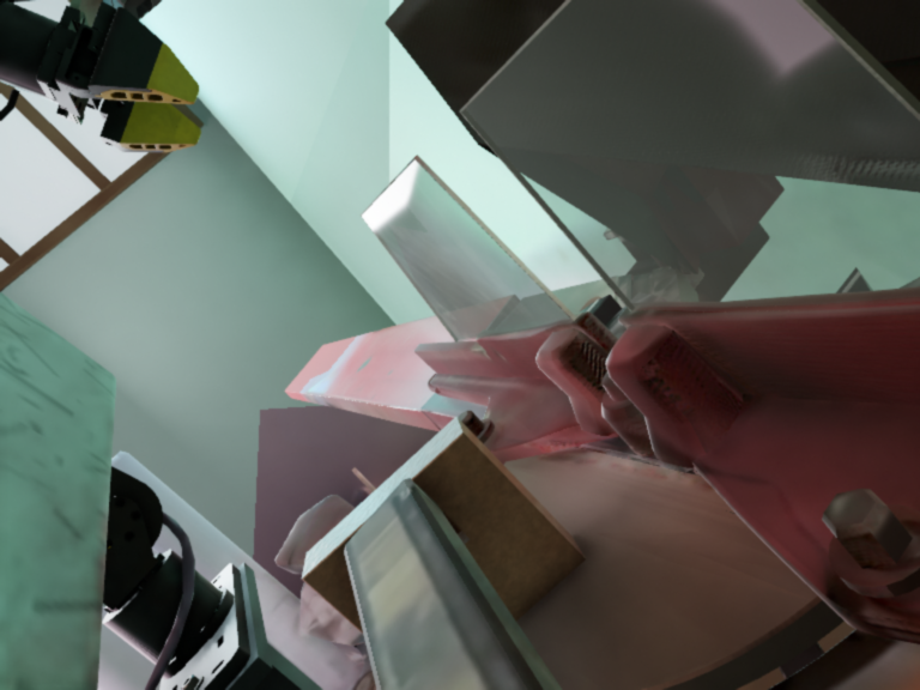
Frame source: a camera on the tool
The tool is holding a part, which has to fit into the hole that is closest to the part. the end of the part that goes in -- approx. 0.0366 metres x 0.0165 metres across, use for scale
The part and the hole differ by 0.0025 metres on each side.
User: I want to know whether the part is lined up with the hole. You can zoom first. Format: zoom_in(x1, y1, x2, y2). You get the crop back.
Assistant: zoom_in(200, 280, 610, 690)
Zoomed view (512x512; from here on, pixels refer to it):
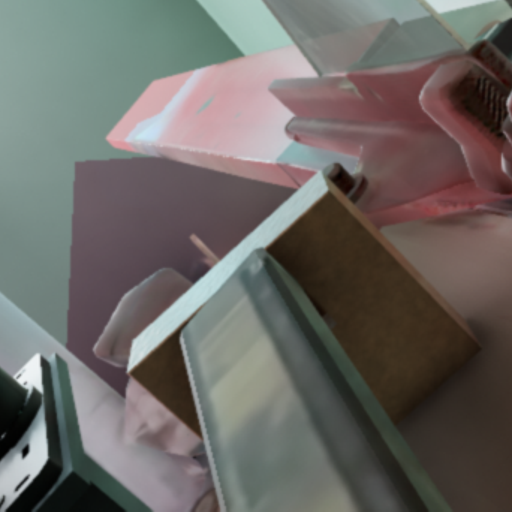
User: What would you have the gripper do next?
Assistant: Tilt the part's back end 12 degrees to the left and 5 degrees further from the camera, pivoting on its leading end. Turn it 2 degrees clockwise, as seen from its back end. Move the part 7.5 mm to the right and 15.6 mm further from the camera. Then slide it straight in.
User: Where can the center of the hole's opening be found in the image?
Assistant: [265, 345]
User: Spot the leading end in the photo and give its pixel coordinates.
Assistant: [236, 307]
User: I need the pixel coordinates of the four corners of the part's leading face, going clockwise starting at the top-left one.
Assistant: [258, 244], [296, 277], [214, 370], [174, 338]
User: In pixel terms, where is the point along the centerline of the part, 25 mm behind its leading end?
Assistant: [257, 338]
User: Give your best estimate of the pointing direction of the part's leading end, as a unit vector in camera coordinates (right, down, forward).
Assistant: [-0.32, -0.08, 0.94]
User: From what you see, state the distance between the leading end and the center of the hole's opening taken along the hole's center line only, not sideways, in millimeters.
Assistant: 4.5
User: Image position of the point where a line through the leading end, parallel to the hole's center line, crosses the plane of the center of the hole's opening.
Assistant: [236, 300]
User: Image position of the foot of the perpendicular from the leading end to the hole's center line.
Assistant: [265, 352]
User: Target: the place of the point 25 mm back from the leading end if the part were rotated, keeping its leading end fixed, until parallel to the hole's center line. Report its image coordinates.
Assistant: [238, 349]
